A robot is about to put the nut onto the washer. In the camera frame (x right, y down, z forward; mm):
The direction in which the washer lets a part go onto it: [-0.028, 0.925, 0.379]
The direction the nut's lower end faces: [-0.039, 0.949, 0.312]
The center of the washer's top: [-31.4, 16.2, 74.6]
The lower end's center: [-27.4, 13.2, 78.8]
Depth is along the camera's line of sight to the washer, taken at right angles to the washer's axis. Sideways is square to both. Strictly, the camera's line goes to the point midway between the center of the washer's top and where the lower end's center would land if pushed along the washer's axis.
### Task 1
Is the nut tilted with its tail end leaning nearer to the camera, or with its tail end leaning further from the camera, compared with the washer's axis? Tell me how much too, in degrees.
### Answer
Further, 4°

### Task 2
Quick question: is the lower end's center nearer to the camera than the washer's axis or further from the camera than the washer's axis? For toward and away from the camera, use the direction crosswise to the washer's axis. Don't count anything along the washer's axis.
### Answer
Further

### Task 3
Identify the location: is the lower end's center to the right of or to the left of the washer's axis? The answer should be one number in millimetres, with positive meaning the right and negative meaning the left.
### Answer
+5.6
